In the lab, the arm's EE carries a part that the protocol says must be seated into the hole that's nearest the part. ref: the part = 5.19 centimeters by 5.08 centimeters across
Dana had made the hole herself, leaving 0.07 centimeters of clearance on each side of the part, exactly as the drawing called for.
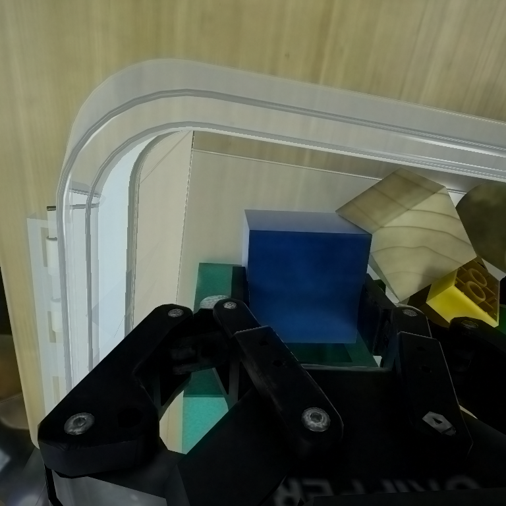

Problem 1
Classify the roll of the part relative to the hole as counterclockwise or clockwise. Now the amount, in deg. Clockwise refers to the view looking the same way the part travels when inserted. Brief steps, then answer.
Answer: Across its leading end, its midline runs from (241, 316) to (339, 318)
Matched to the hole, that would run from (241, 317) to (338, 317)
So it's rolled about 2° clockwise
Answer: 2° clockwise
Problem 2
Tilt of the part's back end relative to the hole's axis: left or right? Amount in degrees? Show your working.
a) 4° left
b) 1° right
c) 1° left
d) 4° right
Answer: Leading end at (291, 317)
50 mm back along its center line: (299, 224)
If it were straight, that would be at (306, 228)
The difference has a component of 7.9 px left
At about 2.12 px/mm, that's 7.9 / 2.12 = 3.7 mm
Its back end leans asin(3.7 / 50) = 4° that way, so its leading end points right
Answer: a
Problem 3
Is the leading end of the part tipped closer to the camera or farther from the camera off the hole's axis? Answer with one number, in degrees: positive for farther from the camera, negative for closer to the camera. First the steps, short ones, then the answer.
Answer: Leading end at (291, 317)
50 mm back along its center line: (299, 224)
If it were straight, that would be at (306, 228)
The difference has a component of 4.5 px farther from the camera
At about 0.69 px/mm, that's 4.5 / 0.69 = 6.5 mm
Its back end leans asin(6.5 / 50) = 7° that way, so its leading end points closer to the camera
Answer: -7
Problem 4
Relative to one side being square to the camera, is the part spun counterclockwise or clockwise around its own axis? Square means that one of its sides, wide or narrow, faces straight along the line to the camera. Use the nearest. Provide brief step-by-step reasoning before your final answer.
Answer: Across its leading end, its midline runs from (241, 316) to (339, 318)
Square to the camera, that would run from (242, 311) to (341, 323)
So it's rolled about 12° counterclockwise
Answer: Counterclockwise
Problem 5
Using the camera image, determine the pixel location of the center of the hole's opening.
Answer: (288, 326)
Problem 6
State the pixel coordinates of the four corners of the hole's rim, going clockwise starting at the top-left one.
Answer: (236, 298), (323, 301), (352, 362), (241, 360)
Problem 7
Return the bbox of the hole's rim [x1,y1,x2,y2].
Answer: [236, 298, 352, 362]
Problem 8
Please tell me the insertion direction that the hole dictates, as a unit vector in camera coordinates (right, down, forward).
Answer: [-0.10, 0.90, 0.42]
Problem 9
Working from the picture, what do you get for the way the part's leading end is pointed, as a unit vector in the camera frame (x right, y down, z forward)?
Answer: [-0.05, 0.96, 0.29]
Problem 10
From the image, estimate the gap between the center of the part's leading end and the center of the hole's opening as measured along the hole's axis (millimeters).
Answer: 6.6
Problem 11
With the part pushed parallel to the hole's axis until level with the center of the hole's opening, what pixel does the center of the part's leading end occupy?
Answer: (289, 327)
